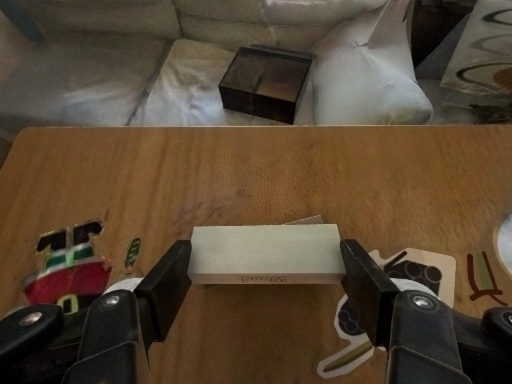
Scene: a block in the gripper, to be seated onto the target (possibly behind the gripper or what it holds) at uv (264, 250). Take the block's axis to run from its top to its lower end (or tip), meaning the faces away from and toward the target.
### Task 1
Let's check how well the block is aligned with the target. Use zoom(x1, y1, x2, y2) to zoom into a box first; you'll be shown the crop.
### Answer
zoom(100, 94, 390, 384)
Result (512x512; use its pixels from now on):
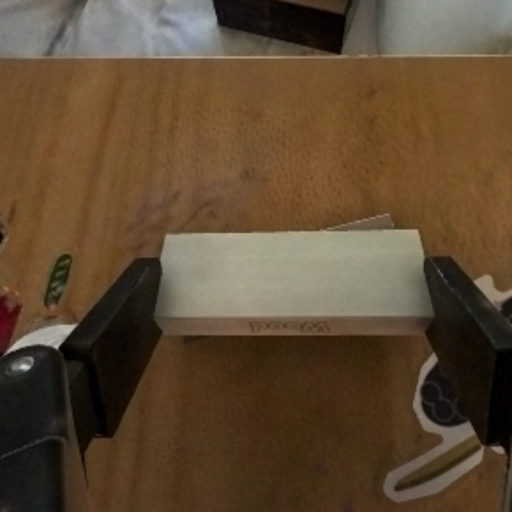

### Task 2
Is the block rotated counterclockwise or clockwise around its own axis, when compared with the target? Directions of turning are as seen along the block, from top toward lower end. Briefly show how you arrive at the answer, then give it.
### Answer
Across its lower end, its midline runs from (170, 293) to (416, 291)
Matched to the target, that would run from (168, 322) to (407, 264)
So it's rolled about 13° clockwise
Answer: clockwise

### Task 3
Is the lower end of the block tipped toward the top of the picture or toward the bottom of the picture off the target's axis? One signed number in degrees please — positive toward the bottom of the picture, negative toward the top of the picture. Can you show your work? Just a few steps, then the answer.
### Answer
Lower end at (291, 292)
10 mm back along its center line: (290, 278)
If it were straight, that would be at (290, 290)
The difference has a component of 12.5 px toward the top of the picture
At about 3.7 px/mm, that's 12.5 / 3.7 = 3.4 mm
Its top leans asin(3.4 / 10) = 20° that way, so its lower end points toward the bottom of the picture
Answer: 20

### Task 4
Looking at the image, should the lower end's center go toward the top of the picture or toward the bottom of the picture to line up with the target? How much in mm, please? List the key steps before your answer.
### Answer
Lower end at (291, 292), target at (290, 276)
Gap along the axis ≈ 6.6 mm
Pushed straight on, it lands at (291, 293)
Its miss has a component of 17.1 px toward the bottom of the picture
Scale that way ≈ 3.24 px/mm
Offset = 17.1 / 3.24 = 5.3 mm
Answer: up, 5.3 mm
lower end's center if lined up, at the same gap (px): (290, 274)
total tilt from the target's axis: 20 degrees
